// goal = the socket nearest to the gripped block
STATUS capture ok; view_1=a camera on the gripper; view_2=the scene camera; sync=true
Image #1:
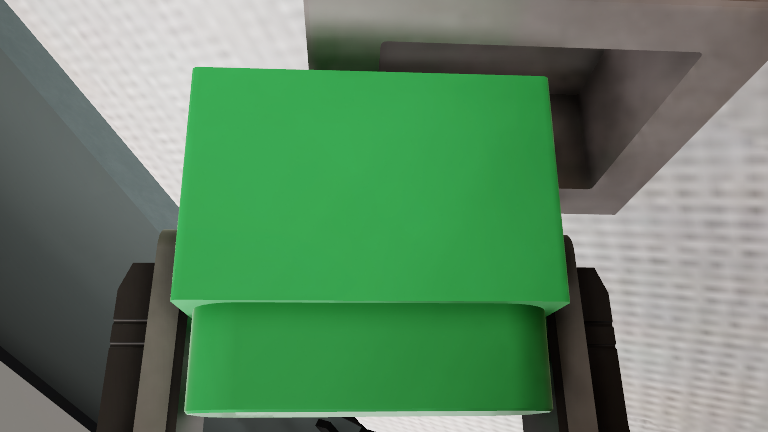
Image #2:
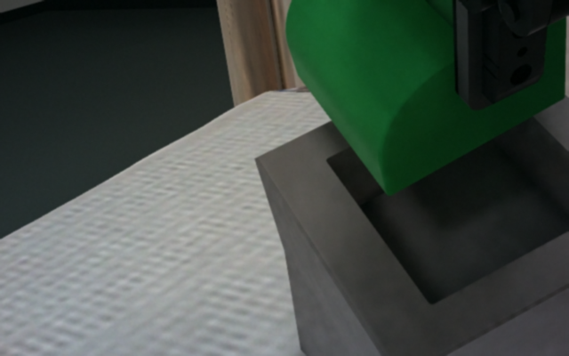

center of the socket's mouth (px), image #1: [507, 129]
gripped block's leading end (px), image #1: [366, 146]
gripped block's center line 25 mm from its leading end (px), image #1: [366, 257]
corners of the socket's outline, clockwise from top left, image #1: [381, 41], [704, 52], [591, 189], [368, 184]
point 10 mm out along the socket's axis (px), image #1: [510, 167]
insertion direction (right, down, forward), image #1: [0.00, -0.92, 0.39]
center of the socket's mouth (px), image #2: [464, 180]
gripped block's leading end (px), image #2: [423, 84]
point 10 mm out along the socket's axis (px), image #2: [463, 158]
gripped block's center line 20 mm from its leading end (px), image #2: [416, 40]
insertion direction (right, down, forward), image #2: [0.18, 0.62, 0.77]
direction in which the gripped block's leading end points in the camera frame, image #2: [0.24, 0.58, 0.78]
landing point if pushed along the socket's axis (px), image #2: [425, 104]
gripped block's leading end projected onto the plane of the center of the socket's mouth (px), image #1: [366, 110]
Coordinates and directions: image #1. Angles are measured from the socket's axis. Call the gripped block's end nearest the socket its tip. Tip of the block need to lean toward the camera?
No
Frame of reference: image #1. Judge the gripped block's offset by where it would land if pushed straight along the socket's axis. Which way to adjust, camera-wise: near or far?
Far.
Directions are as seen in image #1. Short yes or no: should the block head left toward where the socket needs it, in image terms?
No
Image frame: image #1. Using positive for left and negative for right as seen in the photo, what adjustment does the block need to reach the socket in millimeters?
-31.8 mm
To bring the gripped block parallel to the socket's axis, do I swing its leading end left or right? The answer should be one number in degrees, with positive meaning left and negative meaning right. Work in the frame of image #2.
3
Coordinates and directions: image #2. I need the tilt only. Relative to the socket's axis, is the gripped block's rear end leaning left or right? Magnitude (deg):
3° left
